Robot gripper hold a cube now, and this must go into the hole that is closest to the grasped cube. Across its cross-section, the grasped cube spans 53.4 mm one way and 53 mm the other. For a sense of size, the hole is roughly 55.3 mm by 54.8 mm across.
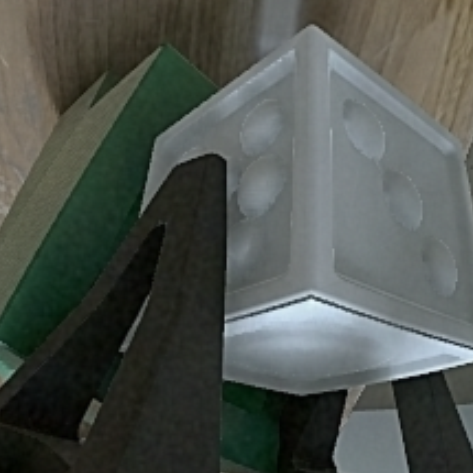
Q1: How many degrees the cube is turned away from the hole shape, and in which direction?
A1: 13° counterclockwise
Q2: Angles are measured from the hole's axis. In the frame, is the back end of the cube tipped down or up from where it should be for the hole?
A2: up
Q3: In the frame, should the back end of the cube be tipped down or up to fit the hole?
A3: down
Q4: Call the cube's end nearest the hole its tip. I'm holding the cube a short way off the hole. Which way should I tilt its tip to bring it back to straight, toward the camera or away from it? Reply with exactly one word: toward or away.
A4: away
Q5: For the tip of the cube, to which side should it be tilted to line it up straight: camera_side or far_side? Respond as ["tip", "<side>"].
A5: ["tip", "far_side"]
